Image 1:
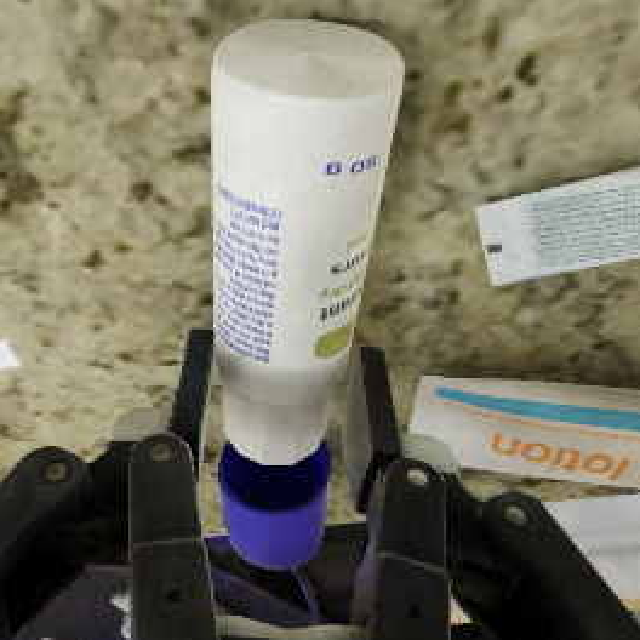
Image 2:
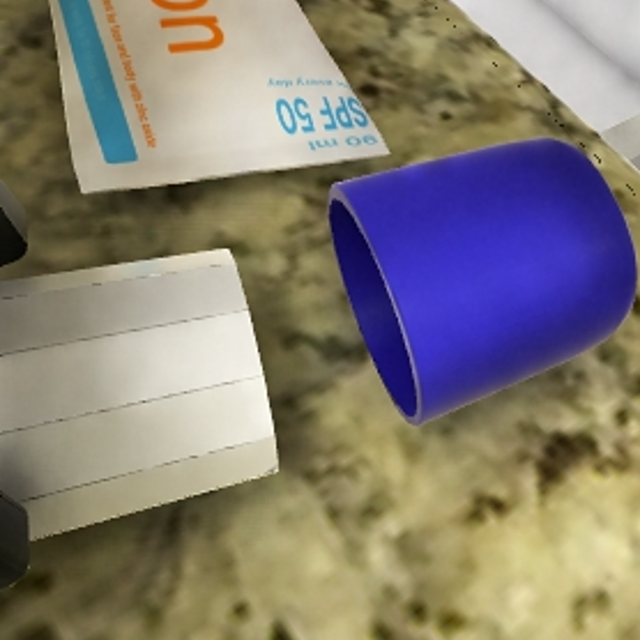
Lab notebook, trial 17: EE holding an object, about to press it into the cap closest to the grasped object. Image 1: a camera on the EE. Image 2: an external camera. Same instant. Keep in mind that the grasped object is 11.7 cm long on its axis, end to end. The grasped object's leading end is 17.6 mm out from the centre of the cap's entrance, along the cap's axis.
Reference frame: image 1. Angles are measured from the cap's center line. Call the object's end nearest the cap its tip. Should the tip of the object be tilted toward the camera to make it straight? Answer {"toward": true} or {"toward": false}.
{"toward": true}
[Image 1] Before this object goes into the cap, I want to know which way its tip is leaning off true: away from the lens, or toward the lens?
Away from the lens
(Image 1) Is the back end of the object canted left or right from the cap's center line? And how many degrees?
right, 4°
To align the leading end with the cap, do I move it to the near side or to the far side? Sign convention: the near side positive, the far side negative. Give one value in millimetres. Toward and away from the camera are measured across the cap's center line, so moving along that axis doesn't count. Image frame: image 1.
3
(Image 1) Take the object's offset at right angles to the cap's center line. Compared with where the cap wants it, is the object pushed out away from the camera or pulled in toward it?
Pushed out
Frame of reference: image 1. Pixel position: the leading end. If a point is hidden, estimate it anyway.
(274,419)
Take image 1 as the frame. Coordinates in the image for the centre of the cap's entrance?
(274,463)
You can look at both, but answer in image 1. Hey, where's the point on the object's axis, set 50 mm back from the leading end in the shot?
(285,307)
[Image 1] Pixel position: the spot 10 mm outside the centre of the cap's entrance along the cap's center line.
(274,443)
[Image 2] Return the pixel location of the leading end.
(252,362)
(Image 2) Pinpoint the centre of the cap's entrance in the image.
(372,309)
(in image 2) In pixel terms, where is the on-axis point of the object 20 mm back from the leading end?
(88,397)
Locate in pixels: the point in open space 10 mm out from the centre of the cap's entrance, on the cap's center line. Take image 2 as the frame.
(303,332)
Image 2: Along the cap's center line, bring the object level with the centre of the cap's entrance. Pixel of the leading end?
(372,321)
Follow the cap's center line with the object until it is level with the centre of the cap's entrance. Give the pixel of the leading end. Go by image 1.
(275,454)
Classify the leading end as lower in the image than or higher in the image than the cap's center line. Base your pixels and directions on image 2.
lower
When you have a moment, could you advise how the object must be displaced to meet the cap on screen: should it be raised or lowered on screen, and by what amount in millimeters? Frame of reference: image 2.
Raised, 2 mm
